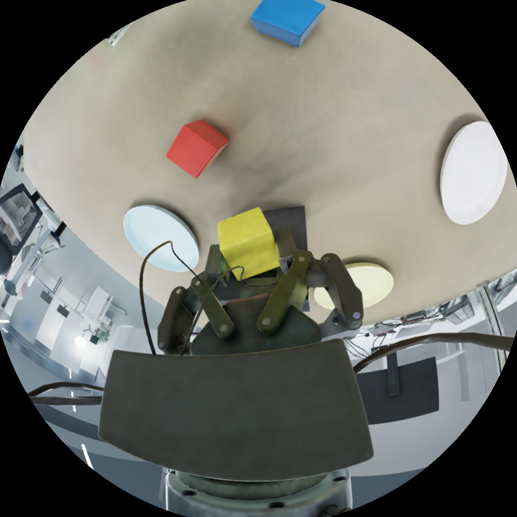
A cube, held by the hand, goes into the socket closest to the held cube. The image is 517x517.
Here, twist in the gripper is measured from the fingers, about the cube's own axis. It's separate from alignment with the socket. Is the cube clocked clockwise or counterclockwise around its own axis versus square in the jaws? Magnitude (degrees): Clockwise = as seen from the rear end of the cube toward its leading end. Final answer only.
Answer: 9.5° counterclockwise
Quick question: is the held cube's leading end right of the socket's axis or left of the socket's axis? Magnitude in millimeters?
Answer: 0 mm
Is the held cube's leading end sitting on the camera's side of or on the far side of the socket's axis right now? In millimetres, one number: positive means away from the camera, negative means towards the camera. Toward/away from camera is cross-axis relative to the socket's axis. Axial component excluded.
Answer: 0
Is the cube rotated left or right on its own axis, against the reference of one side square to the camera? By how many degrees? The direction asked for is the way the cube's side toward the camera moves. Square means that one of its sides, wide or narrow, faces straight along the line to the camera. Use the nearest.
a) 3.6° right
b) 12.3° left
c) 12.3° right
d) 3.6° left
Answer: d
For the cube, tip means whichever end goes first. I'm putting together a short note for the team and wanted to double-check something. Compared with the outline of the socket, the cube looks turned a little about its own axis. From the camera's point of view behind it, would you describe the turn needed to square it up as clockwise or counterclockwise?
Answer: Clockwise
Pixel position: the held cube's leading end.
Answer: (255, 259)
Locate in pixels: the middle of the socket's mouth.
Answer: (255, 259)
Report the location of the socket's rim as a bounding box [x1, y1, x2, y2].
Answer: [229, 241, 280, 279]
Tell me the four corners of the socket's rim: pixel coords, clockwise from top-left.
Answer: (239, 245), (280, 241), (276, 277), (229, 279)
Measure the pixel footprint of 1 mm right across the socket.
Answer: 0.9
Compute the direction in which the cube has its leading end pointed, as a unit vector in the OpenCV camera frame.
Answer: [0.27, 0.67, 0.70]
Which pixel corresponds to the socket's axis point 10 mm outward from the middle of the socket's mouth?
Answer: (253, 253)
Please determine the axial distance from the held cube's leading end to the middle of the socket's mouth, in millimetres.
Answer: 1
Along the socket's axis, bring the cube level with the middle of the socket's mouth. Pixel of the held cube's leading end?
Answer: (255, 259)
